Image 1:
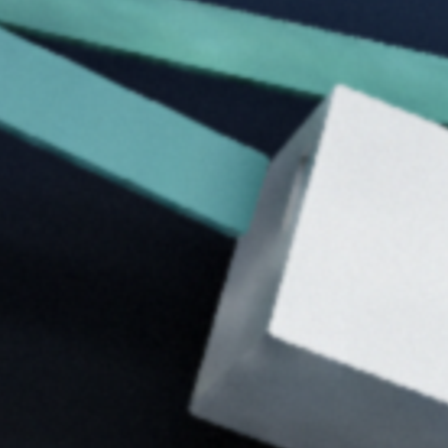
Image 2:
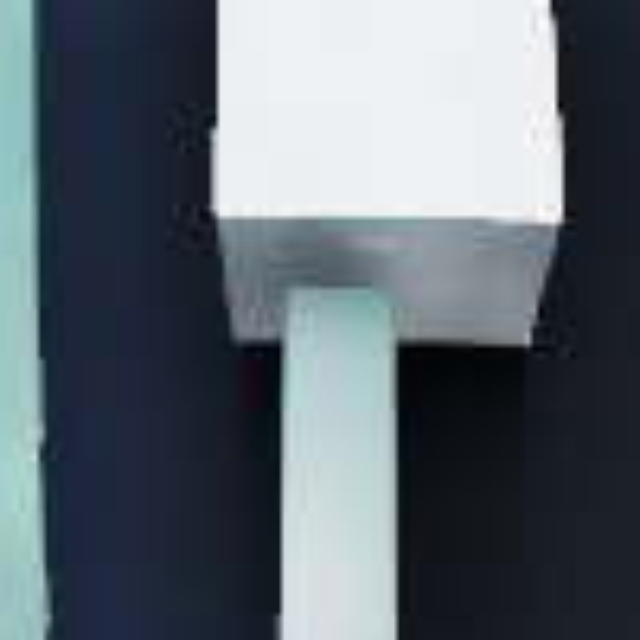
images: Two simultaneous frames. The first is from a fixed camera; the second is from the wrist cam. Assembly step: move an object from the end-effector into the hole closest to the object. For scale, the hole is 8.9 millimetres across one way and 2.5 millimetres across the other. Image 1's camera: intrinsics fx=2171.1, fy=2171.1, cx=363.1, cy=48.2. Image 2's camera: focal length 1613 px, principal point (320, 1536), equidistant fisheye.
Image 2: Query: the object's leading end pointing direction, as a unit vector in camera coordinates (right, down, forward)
[0.01, -0.99, -0.14]
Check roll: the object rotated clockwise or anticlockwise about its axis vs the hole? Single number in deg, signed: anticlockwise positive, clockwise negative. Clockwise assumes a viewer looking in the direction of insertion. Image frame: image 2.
-1.6
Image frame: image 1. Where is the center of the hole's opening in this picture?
(295, 190)
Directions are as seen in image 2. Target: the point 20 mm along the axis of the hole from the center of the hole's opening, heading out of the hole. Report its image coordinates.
(343, 471)
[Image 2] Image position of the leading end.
(339, 293)
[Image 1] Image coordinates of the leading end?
(255, 199)
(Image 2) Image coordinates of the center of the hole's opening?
(342, 242)
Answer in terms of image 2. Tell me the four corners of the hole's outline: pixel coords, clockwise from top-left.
(280, 235), (404, 235), (403, 250), (281, 250)
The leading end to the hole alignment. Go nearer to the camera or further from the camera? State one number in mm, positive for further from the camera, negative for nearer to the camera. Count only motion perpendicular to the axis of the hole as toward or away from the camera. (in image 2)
-4.8
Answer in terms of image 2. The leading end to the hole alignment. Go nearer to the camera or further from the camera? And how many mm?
nearer, 4.8 mm
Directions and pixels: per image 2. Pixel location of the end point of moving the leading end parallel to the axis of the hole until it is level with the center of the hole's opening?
(339, 271)
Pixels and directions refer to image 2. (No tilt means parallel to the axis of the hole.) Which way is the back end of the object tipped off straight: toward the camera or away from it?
The back end is tipped toward the camera.
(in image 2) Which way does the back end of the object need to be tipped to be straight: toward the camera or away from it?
The back end needs to be tipped away from the camera.
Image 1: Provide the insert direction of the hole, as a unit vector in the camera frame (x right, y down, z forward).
[0.90, 0.38, 0.21]
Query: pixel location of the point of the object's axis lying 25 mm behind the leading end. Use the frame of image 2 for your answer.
(338, 565)
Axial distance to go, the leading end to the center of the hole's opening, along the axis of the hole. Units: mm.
2.1 mm
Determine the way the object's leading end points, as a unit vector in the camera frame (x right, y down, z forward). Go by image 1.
[0.85, 0.43, 0.30]
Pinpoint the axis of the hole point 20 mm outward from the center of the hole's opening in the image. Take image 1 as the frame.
(81, 104)
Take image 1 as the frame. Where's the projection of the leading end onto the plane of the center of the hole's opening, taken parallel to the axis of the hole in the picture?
(277, 208)
